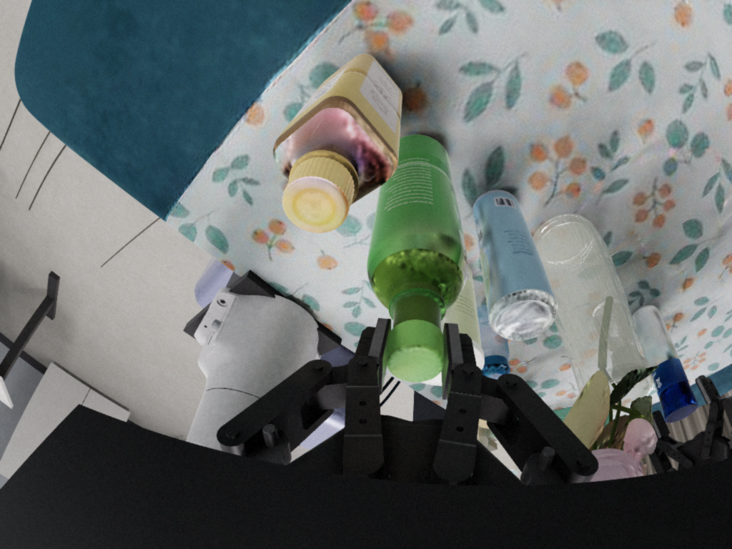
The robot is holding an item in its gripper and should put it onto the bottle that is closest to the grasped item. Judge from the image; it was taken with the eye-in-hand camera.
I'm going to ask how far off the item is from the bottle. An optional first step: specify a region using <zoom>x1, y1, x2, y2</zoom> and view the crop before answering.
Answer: <zoom>340, 300, 440, 400</zoom>
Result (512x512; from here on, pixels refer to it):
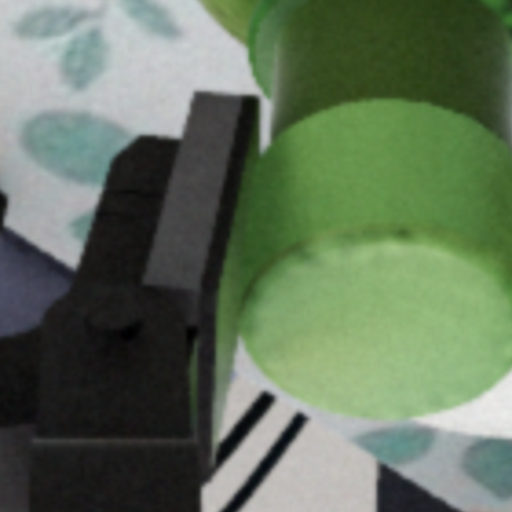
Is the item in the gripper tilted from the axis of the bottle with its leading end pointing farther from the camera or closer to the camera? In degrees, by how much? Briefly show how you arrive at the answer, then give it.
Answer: Leading end at (388, 203)
10 mm back along its center line: (386, 274)
If it were straight, that would be at (385, 282)
The difference has a component of 7.5 px closer to the camera
At about 5.78 px/mm, that's 7.5 / 5.78 = 1.3 mm
Its back end leans asin(1.3 / 10) = 7° that way, so its leading end points farther from the camera
Final answer: farther, 7 degrees
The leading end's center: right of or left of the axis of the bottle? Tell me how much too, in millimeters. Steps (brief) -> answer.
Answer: Leading end at (388, 203), bottle at (391, 180)
Gap along the axis ≈ 2.6 mm
Pushed straight on, it lands at (388, 183)
Its miss has a component of 3.4 px left
Scale that way ≈ 9.62 px/mm
Offset = 3.4 / 9.62 = 0.4 mm
Final answer: left, 0.4 mm
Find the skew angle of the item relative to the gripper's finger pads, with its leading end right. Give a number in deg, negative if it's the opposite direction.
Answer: -2
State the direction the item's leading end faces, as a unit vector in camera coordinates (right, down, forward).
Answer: [0.11, -0.58, 0.81]
